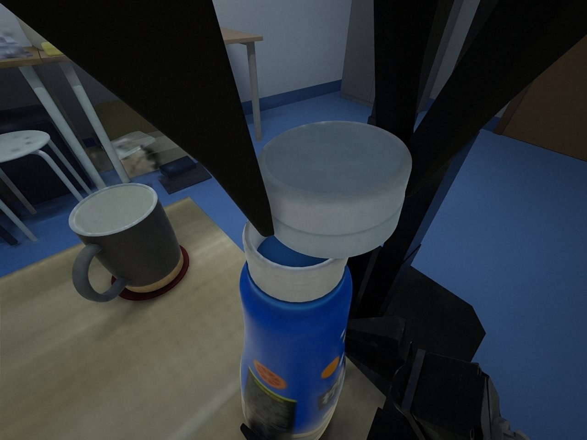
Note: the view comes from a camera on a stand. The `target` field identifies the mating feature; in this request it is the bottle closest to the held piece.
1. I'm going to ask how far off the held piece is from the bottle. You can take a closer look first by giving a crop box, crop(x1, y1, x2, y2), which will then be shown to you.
crop(190, 30, 510, 350)
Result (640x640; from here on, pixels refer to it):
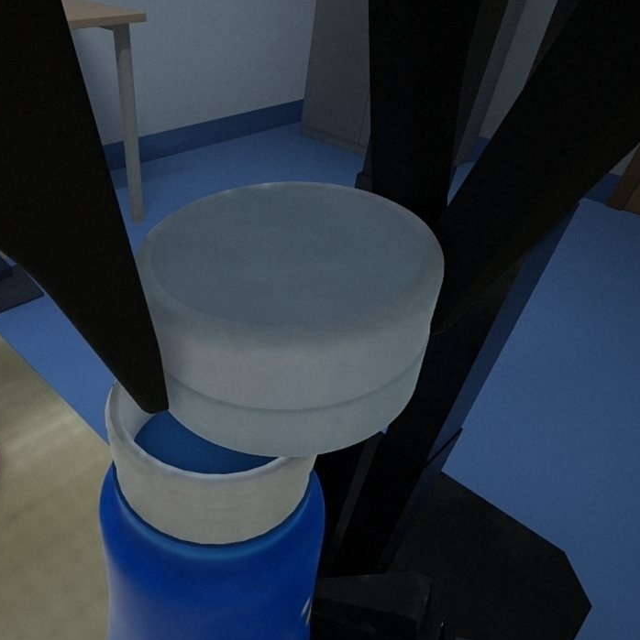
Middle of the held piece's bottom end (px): [280, 355]
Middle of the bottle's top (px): [214, 397]
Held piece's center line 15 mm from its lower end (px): [281, 275]
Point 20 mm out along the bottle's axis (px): [218, 291]
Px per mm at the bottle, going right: 6.2
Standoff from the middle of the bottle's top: 5.3 mm
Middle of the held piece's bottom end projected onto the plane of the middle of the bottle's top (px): [277, 379]
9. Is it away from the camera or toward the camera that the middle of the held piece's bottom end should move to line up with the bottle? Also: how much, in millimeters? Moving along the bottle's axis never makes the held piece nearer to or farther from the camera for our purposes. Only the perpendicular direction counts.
5.4 mm toward
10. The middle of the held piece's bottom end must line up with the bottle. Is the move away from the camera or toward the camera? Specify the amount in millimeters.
5.4 mm toward
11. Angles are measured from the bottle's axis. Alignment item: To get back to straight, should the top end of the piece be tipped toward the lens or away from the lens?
The top end should be tipped 2° away from the lens.
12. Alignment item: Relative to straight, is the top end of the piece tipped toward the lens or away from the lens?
The top end is tipped 2° toward the lens.
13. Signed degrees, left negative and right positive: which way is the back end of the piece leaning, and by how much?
-6°
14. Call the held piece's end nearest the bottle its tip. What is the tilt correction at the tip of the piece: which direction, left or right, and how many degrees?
Left, 6°
